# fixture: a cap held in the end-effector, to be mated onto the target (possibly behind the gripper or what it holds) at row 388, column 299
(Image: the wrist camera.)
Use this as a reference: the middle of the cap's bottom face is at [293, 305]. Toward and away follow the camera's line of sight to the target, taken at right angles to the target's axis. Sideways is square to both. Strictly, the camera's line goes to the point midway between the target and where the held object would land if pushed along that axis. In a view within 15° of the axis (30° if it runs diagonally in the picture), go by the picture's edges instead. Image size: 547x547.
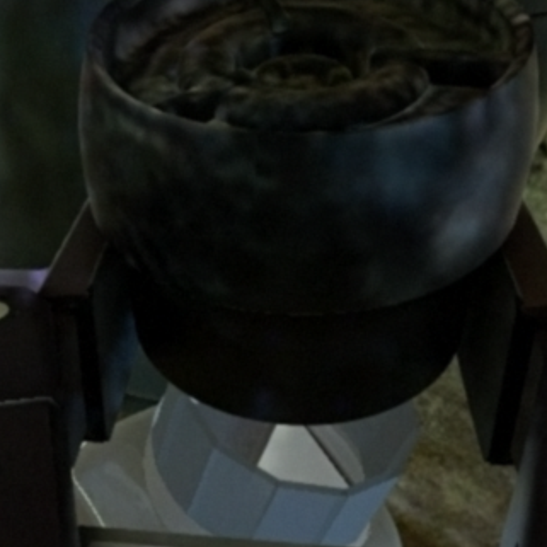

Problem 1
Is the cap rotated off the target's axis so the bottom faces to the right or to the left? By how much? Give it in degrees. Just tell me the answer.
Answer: 15° right
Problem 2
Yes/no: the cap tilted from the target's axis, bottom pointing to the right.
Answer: yes
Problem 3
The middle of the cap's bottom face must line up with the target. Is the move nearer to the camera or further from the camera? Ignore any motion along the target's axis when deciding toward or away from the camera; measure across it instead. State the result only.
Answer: further
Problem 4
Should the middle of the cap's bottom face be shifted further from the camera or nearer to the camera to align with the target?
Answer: further
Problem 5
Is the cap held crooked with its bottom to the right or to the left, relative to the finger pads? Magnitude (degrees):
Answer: 0°
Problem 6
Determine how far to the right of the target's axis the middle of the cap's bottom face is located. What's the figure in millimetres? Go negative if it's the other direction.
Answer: -6.0
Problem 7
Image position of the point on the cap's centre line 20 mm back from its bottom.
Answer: [298, 190]
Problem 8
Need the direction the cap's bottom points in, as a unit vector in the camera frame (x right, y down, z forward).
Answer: [0.07, 0.74, 0.66]
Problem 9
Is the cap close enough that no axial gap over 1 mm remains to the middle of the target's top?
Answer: no
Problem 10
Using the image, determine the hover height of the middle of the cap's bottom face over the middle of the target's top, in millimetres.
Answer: 18.6
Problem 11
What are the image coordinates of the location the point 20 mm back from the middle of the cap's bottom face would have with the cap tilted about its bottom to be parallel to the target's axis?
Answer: [341, 194]
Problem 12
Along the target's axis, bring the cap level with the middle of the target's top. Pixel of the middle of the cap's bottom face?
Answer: [258, 388]
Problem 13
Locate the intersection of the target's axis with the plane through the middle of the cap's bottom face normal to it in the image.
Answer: [338, 306]
